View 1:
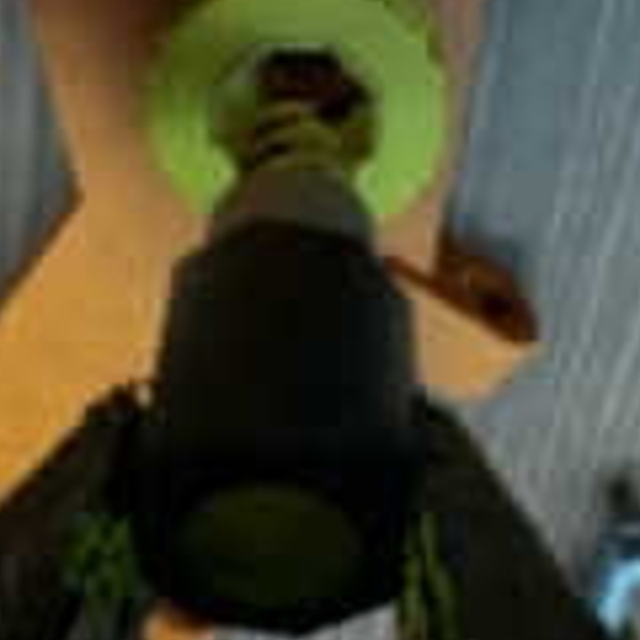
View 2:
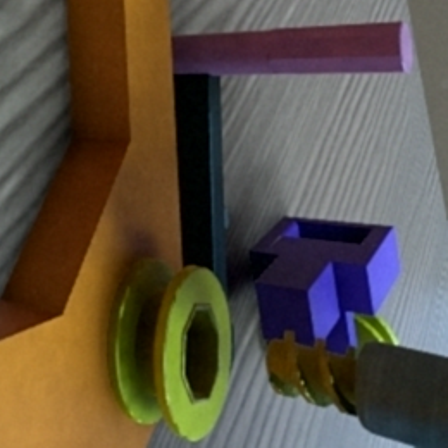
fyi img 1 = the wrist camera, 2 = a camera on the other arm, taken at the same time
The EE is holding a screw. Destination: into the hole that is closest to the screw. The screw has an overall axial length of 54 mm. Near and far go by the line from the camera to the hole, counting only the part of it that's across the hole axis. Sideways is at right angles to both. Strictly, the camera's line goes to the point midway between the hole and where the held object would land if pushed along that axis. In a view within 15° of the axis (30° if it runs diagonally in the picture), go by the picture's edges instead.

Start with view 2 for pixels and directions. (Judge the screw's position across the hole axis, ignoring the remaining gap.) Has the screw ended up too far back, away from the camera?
Yes
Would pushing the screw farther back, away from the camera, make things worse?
Yes
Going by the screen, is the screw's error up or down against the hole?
The error is up on the screen.
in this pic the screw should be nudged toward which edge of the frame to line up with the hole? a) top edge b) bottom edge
b
